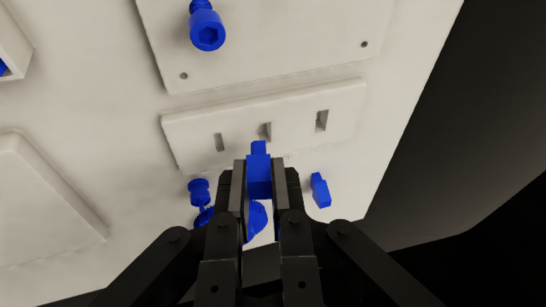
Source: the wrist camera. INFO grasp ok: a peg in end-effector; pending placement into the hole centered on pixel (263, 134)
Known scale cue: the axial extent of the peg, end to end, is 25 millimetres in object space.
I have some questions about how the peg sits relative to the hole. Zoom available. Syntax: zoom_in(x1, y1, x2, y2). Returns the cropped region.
zoom_in(170, 70, 330, 230)
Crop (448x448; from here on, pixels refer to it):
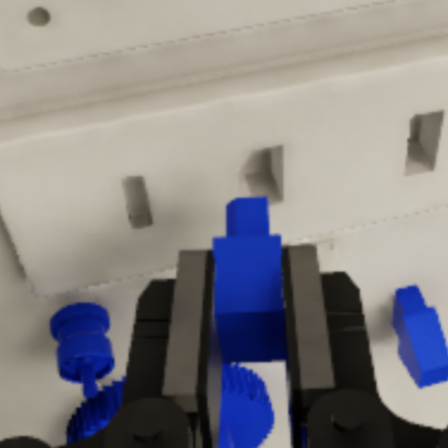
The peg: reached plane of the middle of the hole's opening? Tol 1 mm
No
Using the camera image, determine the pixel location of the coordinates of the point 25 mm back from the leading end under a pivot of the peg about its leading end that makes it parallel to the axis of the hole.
(282, 325)
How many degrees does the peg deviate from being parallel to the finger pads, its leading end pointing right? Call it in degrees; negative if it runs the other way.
0.0
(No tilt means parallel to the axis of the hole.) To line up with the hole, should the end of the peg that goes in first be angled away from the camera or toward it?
away
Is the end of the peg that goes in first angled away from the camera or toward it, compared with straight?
toward
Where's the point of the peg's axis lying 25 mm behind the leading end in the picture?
(251, 336)
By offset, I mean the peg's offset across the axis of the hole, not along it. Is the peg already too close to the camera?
Yes
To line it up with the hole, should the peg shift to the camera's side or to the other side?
the other side
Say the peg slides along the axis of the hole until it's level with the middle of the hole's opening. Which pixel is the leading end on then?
(229, 160)
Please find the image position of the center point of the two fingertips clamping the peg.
(250, 309)
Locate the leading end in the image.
(248, 221)
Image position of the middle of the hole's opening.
(260, 180)
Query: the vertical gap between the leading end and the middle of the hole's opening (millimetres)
17.0 mm
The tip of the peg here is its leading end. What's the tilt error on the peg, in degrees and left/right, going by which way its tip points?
13.8° right
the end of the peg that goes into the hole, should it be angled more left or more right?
left
